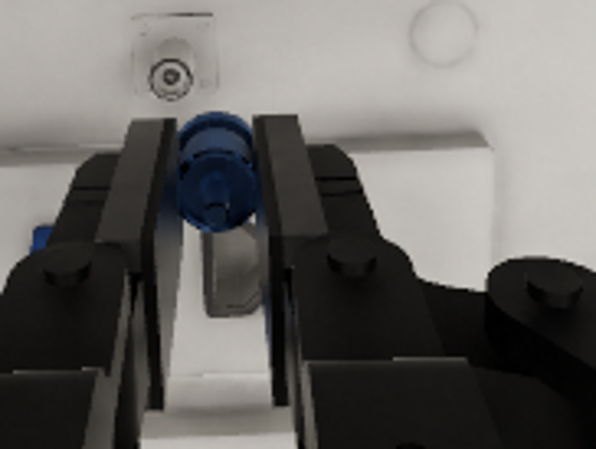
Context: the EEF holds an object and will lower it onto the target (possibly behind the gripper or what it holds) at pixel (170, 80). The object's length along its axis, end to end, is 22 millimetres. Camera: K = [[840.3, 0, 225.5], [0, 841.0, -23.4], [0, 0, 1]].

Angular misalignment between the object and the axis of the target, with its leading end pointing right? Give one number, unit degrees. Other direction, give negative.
0
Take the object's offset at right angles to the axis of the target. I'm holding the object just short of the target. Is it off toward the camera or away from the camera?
It's off away from the camera.
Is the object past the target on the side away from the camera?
Yes
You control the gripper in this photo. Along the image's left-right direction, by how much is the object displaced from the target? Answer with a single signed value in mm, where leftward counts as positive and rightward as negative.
-9 mm
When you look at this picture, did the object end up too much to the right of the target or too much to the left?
right
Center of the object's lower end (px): (216, 151)
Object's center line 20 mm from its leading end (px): (215, 208)
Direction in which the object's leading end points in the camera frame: [0.00, -0.19, 0.98]
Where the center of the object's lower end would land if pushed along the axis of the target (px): (217, 100)
